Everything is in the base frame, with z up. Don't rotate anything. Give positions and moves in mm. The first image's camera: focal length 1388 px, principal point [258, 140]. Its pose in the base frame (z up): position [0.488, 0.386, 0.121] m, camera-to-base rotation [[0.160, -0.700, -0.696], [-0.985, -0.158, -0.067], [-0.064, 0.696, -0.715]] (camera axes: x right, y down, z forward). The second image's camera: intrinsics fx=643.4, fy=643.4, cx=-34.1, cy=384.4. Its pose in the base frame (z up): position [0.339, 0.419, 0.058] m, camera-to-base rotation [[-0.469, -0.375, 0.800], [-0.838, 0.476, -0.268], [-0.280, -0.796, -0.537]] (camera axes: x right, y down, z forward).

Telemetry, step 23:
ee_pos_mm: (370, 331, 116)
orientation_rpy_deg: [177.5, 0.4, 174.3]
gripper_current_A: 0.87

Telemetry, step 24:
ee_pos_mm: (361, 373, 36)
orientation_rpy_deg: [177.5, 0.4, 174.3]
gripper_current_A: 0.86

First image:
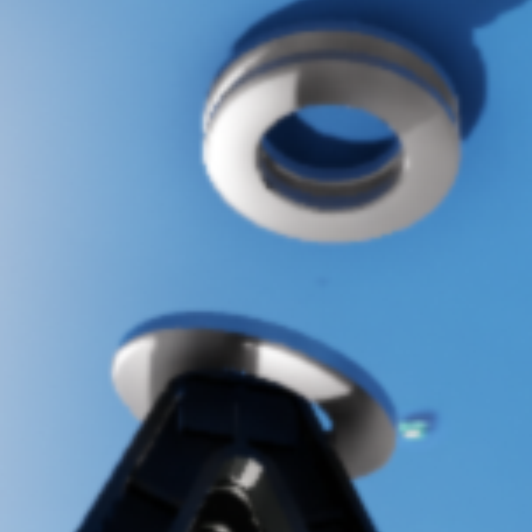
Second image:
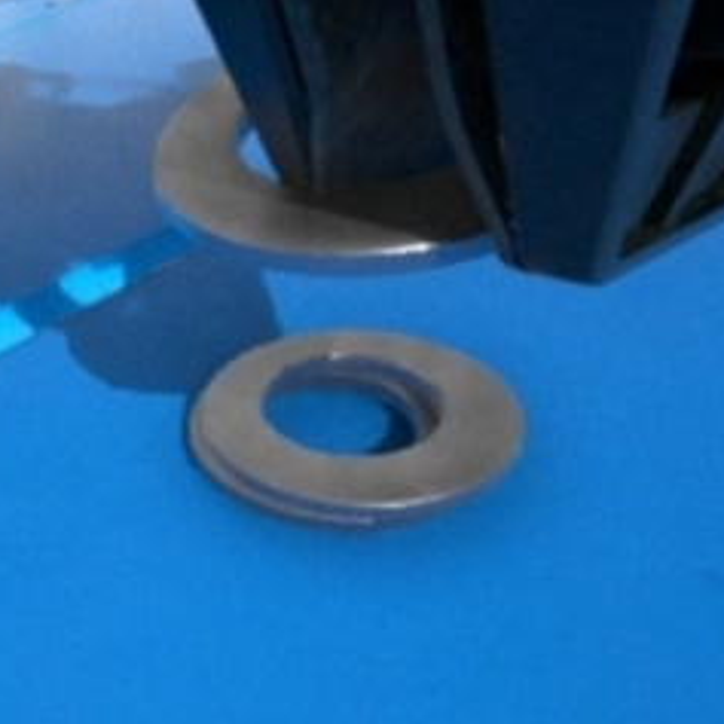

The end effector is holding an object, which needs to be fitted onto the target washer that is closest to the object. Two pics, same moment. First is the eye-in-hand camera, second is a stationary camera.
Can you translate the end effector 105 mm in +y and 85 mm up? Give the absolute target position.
(361, 478, 121)
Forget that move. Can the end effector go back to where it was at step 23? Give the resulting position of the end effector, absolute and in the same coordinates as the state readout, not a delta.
(370, 331, 116)
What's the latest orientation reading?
[177.5, 0.4, 174.3]
